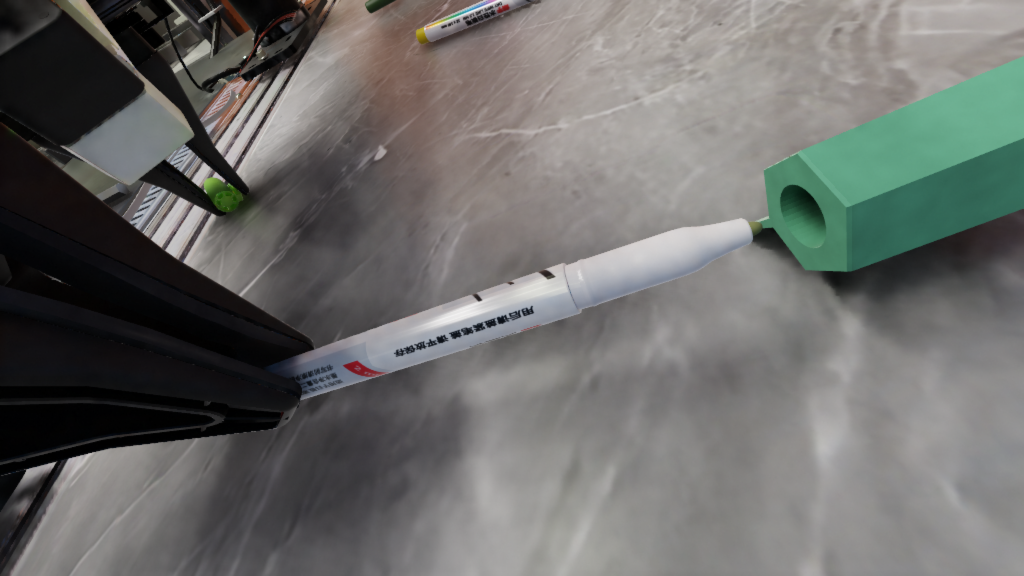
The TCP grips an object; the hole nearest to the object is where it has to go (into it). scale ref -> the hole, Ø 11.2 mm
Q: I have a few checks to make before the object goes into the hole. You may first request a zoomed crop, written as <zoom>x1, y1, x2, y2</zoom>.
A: <zoom>520, 40, 860, 380</zoom>
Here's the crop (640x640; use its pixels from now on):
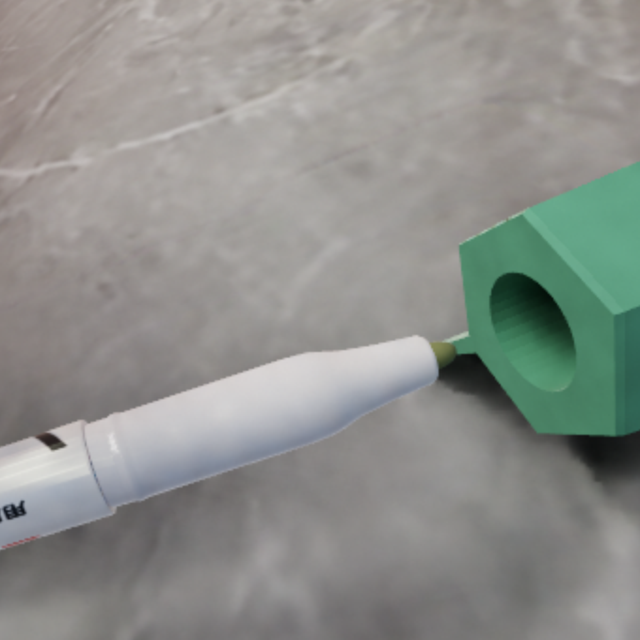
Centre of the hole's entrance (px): x=530, y=332
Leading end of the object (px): x=456, y=348
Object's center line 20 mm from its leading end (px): x=224, y=425
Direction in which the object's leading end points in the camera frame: [0.91, -0.31, -0.29]
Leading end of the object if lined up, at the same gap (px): x=449, y=364
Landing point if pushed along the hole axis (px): x=539, y=315

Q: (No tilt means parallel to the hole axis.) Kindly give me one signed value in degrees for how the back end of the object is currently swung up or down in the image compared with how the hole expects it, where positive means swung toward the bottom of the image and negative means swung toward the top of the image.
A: -4.1°

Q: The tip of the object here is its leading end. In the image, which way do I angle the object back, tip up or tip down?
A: Tip up

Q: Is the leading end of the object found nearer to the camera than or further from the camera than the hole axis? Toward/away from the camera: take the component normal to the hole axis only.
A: Nearer

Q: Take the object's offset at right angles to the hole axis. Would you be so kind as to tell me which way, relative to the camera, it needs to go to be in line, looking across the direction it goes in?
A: Away from the camera

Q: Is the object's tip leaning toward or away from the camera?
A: It's leaning toward the camera.

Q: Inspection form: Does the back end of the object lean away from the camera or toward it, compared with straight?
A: The back end leans 6.3° away from the camera.
